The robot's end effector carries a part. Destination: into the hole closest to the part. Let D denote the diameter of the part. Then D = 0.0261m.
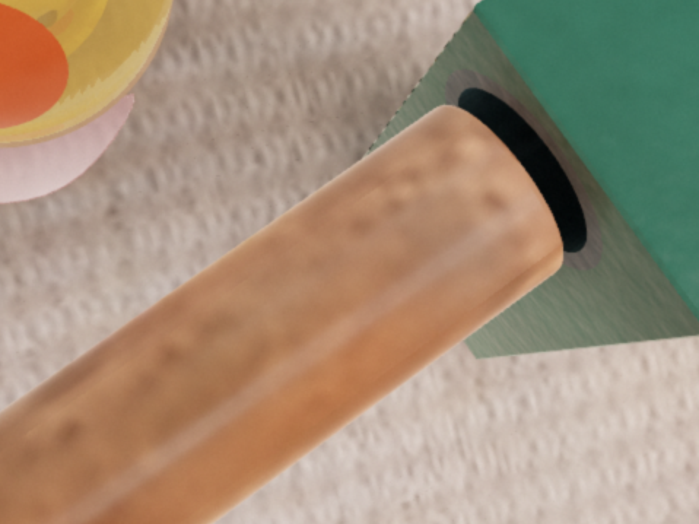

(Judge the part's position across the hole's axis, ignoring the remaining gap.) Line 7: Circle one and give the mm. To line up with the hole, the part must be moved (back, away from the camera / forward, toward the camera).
Back, away from the camera, 10.8 mm
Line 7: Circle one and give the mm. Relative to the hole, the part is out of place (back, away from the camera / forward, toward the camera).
Forward, toward the camera, 10.8 mm
